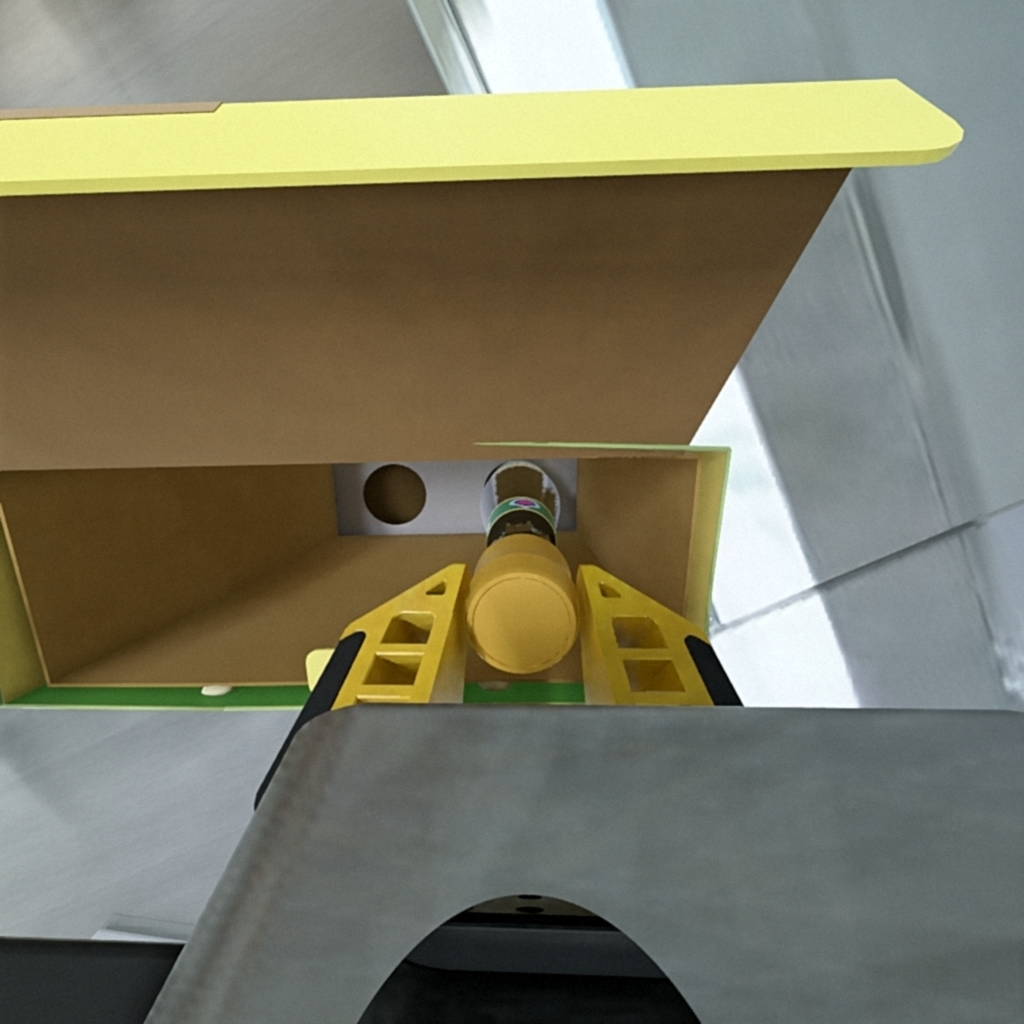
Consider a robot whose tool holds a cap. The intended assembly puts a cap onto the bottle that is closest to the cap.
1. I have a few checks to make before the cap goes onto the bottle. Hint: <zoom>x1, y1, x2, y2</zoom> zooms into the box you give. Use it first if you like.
<zoom>460, 470, 620, 630</zoom>
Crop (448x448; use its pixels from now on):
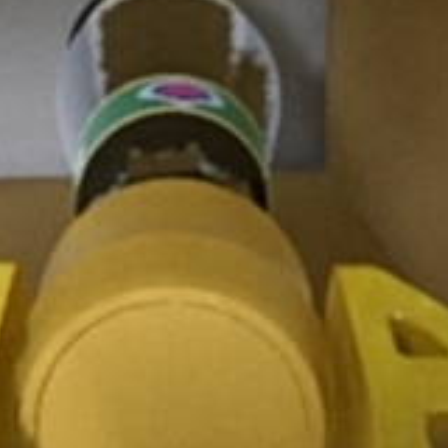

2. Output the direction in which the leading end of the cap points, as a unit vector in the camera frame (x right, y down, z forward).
[0.03, -0.19, 0.98]

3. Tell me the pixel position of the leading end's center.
(174, 306)

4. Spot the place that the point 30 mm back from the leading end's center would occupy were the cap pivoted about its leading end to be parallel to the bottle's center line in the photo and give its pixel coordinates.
(178, 410)

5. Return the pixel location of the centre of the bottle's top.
(174, 258)

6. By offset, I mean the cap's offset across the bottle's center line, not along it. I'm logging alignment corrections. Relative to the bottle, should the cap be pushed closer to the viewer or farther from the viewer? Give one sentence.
It should be pushed farther from the viewer.

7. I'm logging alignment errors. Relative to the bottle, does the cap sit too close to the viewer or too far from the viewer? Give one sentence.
It sits too close to the viewer.

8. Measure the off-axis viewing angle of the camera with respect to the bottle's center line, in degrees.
17°

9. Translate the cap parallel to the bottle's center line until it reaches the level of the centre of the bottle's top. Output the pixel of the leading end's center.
(172, 247)

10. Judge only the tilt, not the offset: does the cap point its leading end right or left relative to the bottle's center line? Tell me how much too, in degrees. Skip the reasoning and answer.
Right, 1°

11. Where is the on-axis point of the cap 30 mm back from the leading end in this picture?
(171, 413)
